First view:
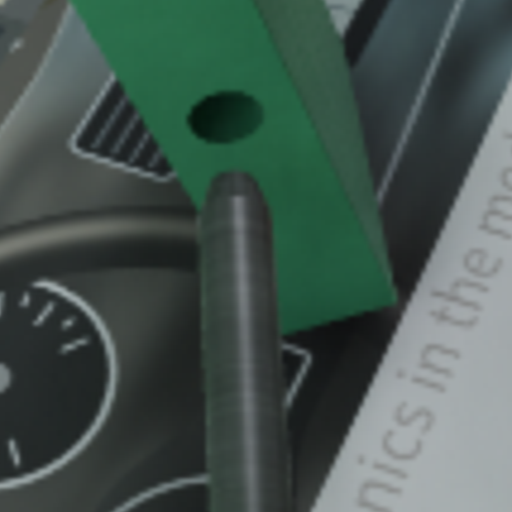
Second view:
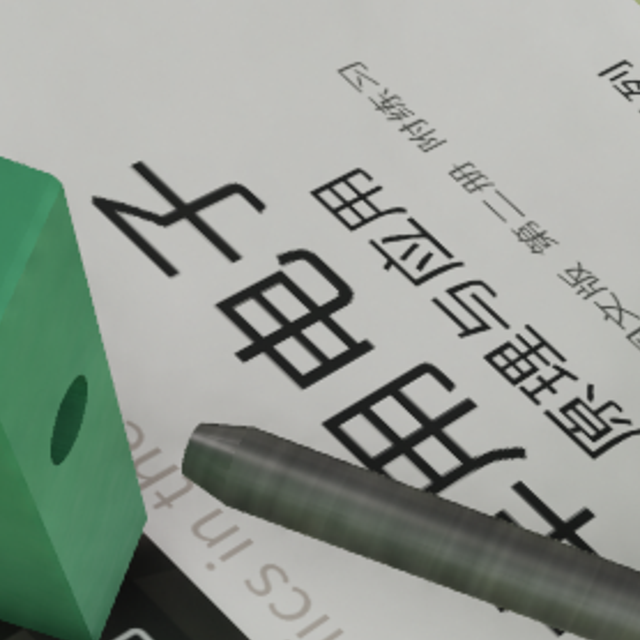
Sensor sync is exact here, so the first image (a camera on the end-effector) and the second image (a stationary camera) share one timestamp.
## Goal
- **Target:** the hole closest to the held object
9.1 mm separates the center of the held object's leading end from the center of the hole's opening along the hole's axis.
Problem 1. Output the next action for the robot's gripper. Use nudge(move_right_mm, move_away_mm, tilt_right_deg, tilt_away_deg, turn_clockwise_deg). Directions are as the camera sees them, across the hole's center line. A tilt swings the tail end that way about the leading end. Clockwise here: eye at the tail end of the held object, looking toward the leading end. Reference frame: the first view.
nudge(0.2, 1.7, 4, 1, 0)
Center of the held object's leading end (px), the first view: (233, 185)
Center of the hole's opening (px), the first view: (226, 117)
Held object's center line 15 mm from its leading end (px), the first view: (241, 334)
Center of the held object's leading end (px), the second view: (193, 448)
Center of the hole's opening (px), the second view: (69, 420)
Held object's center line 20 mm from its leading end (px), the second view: (458, 547)
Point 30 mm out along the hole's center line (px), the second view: (471, 551)
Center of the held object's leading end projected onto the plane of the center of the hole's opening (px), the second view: (67, 407)
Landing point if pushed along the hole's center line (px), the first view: (221, 105)

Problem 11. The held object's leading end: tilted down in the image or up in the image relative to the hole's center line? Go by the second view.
Up
